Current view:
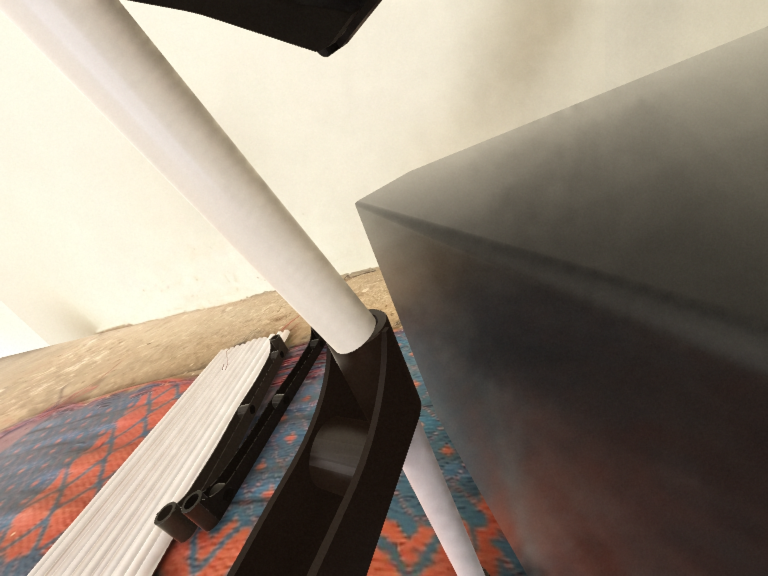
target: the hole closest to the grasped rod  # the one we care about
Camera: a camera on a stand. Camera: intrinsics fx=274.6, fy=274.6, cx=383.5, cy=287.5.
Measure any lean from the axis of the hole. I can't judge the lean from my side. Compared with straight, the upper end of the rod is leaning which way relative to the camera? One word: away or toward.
toward
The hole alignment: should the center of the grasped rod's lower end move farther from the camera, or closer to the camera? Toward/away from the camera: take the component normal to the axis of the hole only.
farther
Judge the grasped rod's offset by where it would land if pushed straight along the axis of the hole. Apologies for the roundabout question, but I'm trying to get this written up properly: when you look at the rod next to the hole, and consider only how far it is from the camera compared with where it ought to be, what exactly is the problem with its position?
It's too close to the camera
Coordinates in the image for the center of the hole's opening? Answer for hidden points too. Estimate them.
[356, 327]
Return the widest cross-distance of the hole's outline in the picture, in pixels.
46 px
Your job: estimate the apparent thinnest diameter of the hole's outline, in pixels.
23 px
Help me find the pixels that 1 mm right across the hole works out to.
3.4
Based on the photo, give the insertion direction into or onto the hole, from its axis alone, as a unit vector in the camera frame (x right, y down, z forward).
[0.33, 0.85, 0.41]
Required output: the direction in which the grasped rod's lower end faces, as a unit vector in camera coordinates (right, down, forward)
[0.52, 0.72, 0.46]
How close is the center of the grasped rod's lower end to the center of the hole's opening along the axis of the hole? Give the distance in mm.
2.9 mm
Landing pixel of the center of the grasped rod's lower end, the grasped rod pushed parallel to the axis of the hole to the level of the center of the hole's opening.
[358, 341]
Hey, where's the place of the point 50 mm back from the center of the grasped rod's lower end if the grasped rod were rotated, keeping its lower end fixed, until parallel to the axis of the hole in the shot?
[255, 128]
